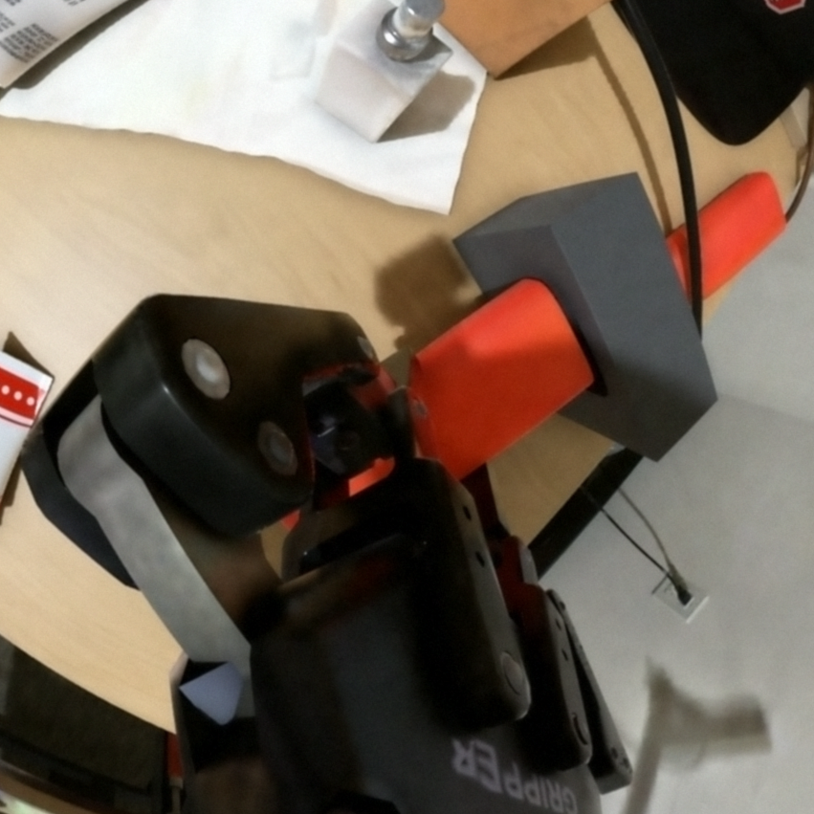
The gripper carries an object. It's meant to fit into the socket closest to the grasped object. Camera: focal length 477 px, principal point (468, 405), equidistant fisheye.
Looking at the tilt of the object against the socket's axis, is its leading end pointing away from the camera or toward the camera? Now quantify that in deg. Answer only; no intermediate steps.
toward, 4°

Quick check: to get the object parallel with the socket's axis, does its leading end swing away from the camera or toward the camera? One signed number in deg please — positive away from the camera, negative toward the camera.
4

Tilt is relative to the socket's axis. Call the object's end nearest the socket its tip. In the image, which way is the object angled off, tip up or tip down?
Tip down

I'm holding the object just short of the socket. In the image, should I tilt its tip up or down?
Up

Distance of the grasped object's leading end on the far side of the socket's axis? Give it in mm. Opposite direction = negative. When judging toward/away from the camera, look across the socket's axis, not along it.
-6

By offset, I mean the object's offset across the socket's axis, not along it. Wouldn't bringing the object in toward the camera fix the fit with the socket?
No
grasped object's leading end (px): (559, 330)
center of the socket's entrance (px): (572, 346)
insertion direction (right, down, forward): [0.78, -0.61, 0.17]
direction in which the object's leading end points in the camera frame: [0.80, -0.59, 0.11]
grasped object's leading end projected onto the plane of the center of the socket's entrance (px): (565, 326)
